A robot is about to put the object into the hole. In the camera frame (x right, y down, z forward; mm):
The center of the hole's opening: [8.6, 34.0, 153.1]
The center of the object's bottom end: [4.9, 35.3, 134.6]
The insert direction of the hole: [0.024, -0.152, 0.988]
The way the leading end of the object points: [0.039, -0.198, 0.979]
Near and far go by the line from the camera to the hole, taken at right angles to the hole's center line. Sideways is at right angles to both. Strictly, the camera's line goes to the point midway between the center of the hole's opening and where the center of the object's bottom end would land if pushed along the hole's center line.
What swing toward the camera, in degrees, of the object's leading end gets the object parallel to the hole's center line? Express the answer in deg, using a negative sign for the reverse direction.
-3
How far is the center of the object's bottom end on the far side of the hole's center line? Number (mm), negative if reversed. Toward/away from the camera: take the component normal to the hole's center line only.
-2
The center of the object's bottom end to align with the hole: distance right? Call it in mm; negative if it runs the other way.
+3
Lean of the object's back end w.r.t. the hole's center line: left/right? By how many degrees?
Left, 1°
